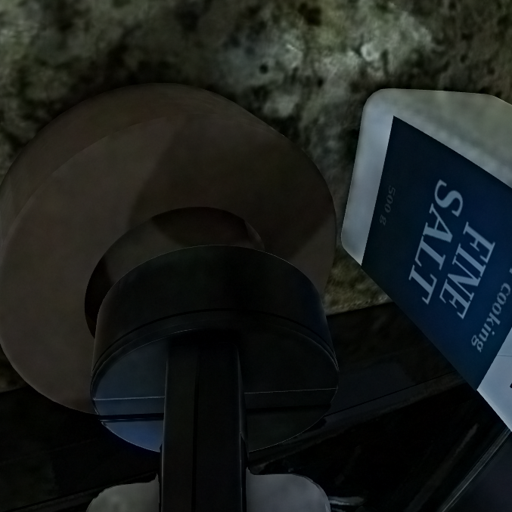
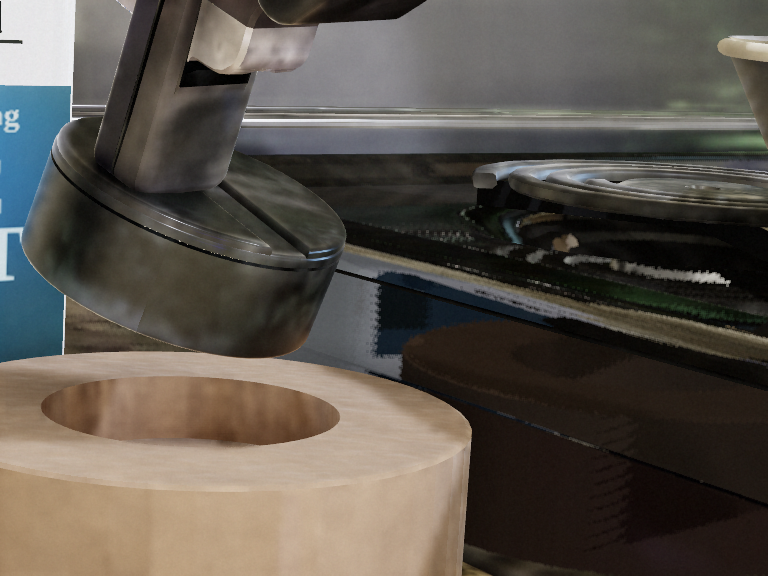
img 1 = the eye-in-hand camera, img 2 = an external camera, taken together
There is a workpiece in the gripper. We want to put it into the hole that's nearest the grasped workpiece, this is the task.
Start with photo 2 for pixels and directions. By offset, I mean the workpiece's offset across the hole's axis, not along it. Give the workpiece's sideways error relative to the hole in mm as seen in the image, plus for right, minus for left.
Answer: -6 mm

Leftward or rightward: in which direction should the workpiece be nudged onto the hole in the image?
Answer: Rightward

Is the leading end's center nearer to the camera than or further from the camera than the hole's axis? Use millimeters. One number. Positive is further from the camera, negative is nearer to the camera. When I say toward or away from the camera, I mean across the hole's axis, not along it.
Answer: -5

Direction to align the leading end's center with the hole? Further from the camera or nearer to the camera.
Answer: further

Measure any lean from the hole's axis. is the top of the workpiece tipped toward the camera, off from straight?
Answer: yes

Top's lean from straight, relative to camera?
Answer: 11.1° toward the camera.
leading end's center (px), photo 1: [210, 329]
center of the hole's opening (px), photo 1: [180, 294]
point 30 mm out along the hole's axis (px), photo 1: [221, 365]
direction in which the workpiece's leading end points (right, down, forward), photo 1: [-0.09, -0.83, 0.55]
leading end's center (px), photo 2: [166, 285]
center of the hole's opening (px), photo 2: [192, 409]
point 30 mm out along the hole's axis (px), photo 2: [199, 252]
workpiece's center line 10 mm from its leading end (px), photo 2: [184, 237]
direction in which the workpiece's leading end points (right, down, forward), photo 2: [-0.37, 0.88, 0.30]
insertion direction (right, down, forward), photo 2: [-0.06, 0.98, 0.17]
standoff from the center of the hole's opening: 24 mm
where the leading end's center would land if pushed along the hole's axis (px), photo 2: [160, 414]
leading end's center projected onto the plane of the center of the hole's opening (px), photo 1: [177, 273]

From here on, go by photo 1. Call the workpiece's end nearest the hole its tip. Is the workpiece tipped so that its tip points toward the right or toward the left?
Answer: Its tip points toward the right.

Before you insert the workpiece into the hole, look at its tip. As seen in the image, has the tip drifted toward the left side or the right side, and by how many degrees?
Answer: The right side, 20.4 degrees

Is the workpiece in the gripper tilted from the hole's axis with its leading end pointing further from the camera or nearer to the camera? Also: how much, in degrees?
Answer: 0.5° nearer
